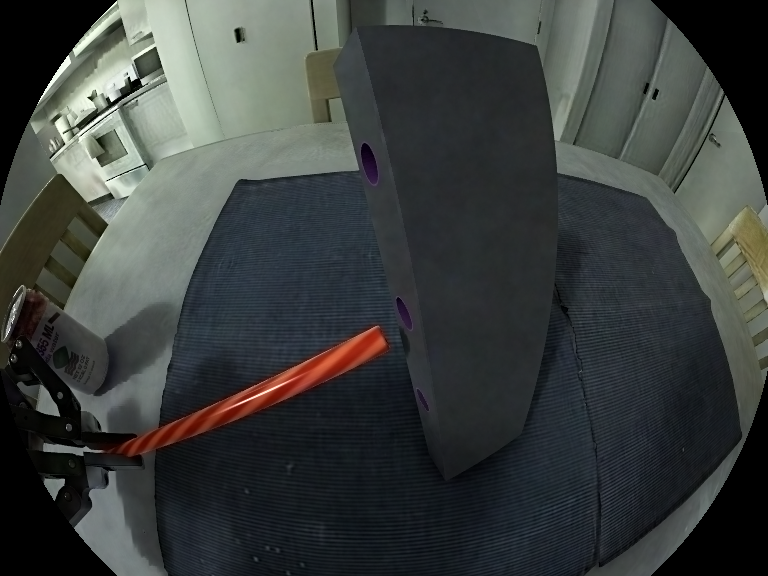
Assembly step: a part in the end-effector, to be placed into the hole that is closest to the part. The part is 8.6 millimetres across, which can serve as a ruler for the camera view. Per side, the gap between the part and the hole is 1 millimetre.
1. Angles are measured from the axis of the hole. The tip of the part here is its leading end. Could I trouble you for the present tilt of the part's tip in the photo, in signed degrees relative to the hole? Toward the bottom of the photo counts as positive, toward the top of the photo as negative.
-4°
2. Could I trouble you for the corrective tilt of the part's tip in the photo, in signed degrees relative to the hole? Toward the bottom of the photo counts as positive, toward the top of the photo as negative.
+4°
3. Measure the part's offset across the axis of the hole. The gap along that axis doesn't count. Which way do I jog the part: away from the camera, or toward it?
toward
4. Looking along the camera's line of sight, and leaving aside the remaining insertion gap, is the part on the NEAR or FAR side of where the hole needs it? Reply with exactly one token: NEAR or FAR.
FAR
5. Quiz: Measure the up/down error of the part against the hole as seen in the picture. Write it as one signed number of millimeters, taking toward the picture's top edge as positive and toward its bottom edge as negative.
-4.3 mm
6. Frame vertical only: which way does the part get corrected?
Toward the top
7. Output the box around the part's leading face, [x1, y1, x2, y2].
[378, 325, 390, 349]
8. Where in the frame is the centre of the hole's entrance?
(404, 313)
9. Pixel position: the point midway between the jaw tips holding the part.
(140, 452)
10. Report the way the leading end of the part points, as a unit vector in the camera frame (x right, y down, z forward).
[0.89, -0.46, 0.02]
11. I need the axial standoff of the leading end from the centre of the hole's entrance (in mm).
7.4
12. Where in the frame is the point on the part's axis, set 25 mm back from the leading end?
(315, 371)
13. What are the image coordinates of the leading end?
(384, 337)
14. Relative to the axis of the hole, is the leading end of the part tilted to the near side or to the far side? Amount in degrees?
12 degrees to the near side
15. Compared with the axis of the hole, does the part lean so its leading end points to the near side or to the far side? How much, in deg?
12 degrees to the near side
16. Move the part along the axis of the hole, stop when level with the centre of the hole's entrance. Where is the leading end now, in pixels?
(405, 328)
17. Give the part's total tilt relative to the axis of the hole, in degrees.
13
